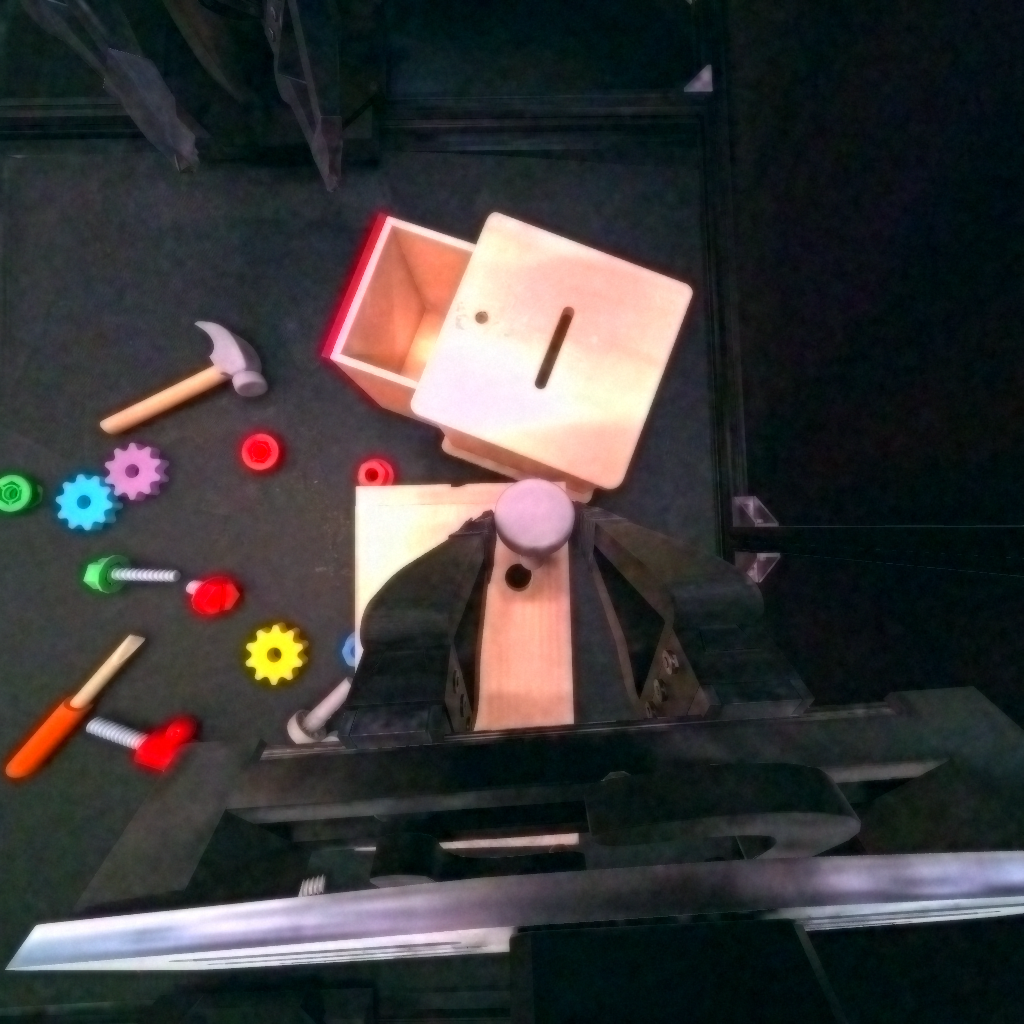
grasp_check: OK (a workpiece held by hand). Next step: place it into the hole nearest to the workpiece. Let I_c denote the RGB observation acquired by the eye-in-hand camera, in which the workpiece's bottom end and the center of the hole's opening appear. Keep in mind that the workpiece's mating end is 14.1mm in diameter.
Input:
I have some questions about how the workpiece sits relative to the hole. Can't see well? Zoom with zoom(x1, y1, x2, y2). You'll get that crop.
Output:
zoom(450, 480, 600, 630)
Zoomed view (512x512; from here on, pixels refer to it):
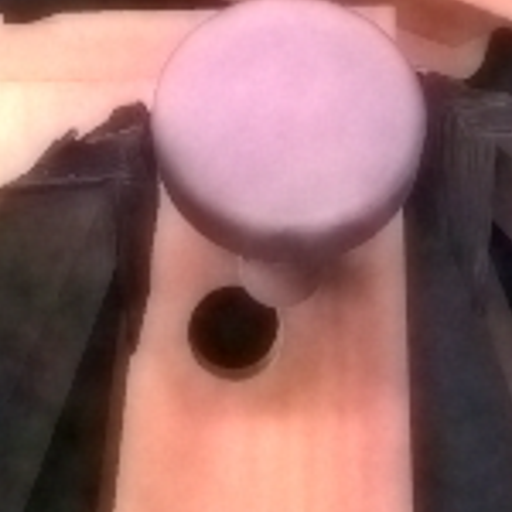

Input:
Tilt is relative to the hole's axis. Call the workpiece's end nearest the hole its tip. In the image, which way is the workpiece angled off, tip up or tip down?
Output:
Tip down

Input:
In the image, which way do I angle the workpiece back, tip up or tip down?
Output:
Tip up

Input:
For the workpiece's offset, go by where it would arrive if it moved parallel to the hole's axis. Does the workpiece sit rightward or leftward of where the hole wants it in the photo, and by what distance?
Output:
Rightward, 7.2 mm

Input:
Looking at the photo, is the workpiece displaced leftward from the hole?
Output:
No

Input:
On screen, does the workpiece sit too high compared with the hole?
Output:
Yes

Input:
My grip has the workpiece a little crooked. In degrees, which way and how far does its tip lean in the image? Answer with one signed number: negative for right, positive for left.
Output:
-2°

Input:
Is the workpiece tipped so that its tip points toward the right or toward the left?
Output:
Its tip points toward the right.

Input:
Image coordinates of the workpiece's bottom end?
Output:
(280, 268)

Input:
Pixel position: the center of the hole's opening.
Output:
(235, 332)

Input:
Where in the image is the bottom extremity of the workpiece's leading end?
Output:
(281, 309)

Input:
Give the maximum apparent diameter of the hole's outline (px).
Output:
96 px

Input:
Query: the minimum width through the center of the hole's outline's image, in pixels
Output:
94 px

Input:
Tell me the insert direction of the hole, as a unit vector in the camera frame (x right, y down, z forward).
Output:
[-0.01, 0.05, 1.00]

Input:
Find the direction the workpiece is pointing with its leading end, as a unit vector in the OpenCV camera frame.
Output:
[0.04, 0.48, 0.88]

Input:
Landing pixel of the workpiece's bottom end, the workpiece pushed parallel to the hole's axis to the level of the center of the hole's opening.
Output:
(276, 263)

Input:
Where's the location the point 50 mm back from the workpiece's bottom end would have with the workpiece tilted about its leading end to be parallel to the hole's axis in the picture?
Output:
(308, 305)

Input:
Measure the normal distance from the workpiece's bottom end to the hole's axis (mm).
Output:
13.9 mm
